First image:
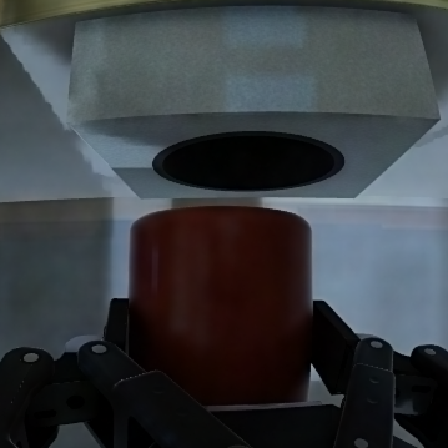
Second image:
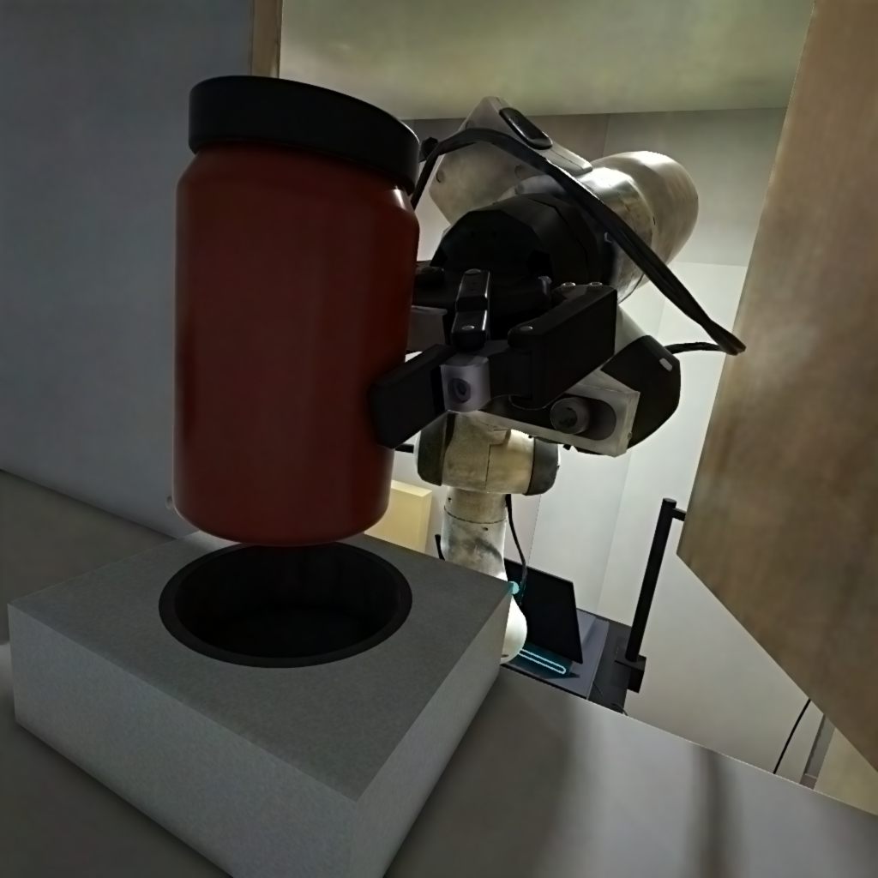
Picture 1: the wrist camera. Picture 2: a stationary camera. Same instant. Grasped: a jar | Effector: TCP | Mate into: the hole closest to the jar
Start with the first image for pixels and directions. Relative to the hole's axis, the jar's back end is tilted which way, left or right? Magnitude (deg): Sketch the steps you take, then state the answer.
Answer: Leading end at (220, 222)
50 mm back along its center line: (218, 349)
If it were straight, that would be at (218, 350)
The difference has a component of 0.6 px right
At about 2.56 px/mm, that's 0.6 / 2.56 = 0.2 mm
Its back end leans asin(0.2 / 50) = 0° that way
Answer: 0°
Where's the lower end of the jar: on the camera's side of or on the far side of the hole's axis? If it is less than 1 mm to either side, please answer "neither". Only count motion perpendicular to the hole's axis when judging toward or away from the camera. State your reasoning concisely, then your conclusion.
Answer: The first image: leading end at (220, 222), hole at (248, 167)
The second image: leading end at (286, 505), hole at (293, 588)
Let g be the gap along the axis, d the offset away from the first image's camera, and s the offset to the right in the first image
s ≈ -12.0 mm
In the first image it looks 21.2 mm out along the axis: 0.95 g + 0.3 d + 0.01 s = 21.2
In the second image it looks 28.3 mm out along the axis: 0.87 g - 0.4 d - 0.31 s = 28.3
Solving: g = 24.8 mm, d = -7.5 mm
Answer: camera's side
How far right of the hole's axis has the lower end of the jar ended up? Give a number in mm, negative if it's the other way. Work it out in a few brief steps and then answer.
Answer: Leading end at (220, 222), hole at (248, 167)
Gap along the axis ≈ 24.9 mm
Pushed straight in, it lands at (219, 162)
Its miss has a component of 28.8 px left
Scale that way ≈ 2.4 px/mm
Offset = 28.8 / 2.4 = 12.0 mm
Answer: -12.0
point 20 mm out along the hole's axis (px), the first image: (249, 214)
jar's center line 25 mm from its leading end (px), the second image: (290, 437)
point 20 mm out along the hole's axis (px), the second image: (297, 534)
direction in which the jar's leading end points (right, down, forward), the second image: [-0.13, 0.96, 0.23]
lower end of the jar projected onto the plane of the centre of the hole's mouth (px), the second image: (282, 569)
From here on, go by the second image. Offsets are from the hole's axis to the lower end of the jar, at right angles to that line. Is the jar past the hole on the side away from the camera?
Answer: Yes
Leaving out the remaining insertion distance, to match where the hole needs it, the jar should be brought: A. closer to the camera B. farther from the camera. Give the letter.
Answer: A
